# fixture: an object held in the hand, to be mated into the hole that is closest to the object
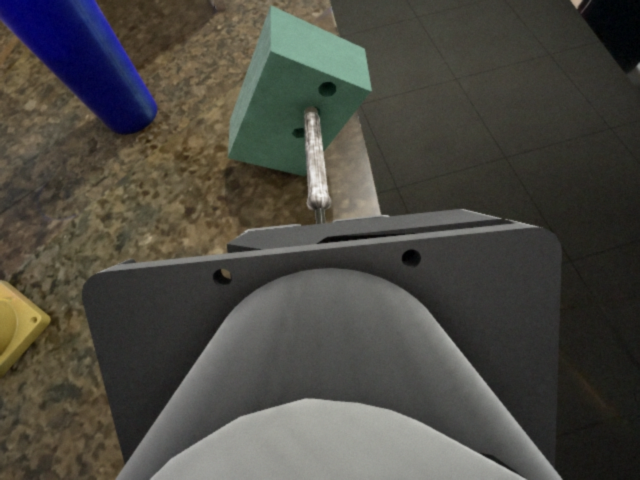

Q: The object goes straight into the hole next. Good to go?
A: Not yet. Move the object 0.09 cm right and 0.68 cm away from the camera. Then push it straight in.
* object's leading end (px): (310, 110)
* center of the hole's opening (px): (312, 113)
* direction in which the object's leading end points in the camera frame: [-0.08, -0.91, 0.40]
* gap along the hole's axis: 0.43 cm
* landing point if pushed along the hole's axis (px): (310, 105)
